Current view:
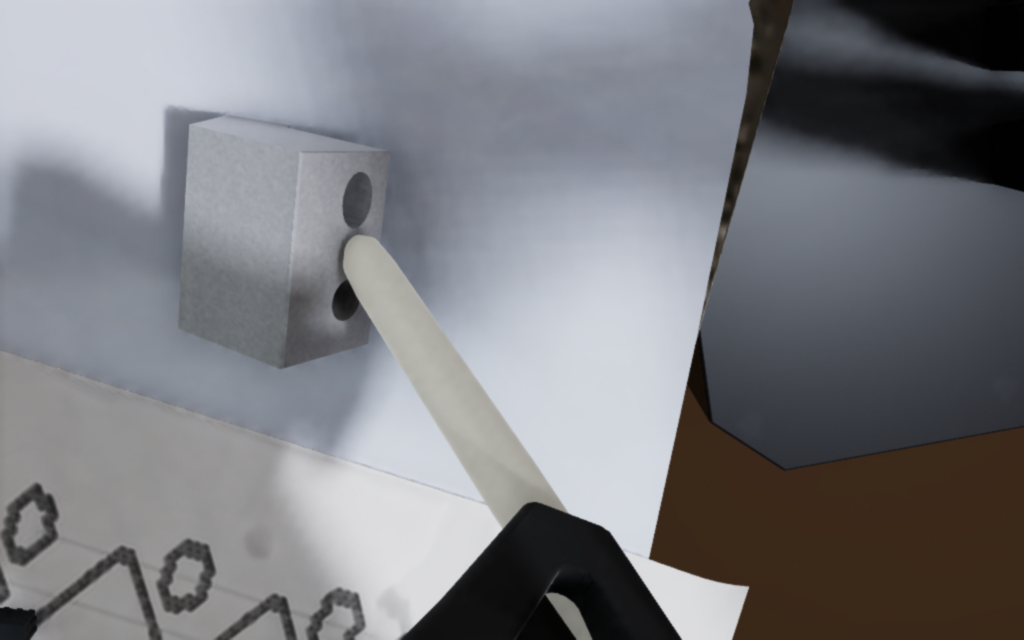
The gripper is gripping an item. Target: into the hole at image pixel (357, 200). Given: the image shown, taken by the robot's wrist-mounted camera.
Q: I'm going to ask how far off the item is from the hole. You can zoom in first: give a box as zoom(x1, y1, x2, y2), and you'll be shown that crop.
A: zoom(280, 90, 600, 410)
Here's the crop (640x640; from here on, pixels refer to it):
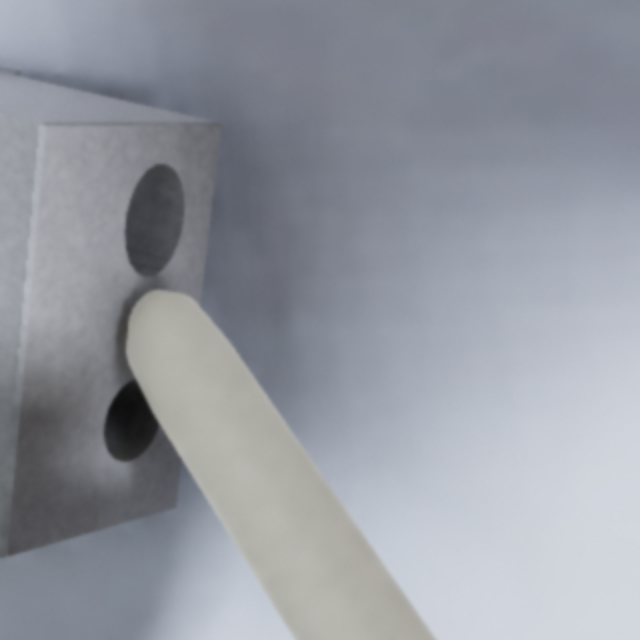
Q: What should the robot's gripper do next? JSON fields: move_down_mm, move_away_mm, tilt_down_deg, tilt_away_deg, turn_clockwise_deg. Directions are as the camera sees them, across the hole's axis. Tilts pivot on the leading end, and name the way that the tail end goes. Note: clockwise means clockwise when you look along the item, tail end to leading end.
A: {"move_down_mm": -10.5, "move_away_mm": -1.0, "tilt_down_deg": -24, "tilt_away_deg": 21, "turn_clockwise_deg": 0}
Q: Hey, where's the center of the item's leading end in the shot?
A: [150, 315]
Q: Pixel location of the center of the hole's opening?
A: [155, 220]
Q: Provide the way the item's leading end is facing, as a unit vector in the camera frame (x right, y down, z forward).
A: [-0.47, -0.59, 0.65]
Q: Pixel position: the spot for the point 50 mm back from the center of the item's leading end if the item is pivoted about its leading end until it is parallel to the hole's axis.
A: [535, 431]
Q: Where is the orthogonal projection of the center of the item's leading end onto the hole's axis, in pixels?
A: [169, 224]
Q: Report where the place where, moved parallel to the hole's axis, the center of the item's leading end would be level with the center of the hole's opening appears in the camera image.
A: [136, 311]
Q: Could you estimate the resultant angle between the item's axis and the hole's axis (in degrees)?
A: 31 deg
